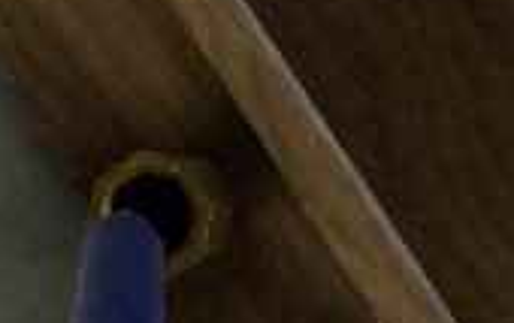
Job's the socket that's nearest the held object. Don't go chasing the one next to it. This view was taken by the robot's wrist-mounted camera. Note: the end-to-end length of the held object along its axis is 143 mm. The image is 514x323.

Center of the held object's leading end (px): [124, 217]
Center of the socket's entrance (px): [149, 216]
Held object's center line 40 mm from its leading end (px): [118, 317]
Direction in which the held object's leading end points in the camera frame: [0.01, -0.18, 0.98]
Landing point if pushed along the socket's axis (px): [125, 216]
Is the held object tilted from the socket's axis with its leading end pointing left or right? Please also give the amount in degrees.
Left, 8°
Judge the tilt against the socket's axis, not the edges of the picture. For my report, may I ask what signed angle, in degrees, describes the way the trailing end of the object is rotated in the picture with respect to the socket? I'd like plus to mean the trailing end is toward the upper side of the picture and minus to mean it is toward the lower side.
-14°
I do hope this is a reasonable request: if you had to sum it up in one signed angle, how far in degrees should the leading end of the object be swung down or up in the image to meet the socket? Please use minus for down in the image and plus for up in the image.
-14°
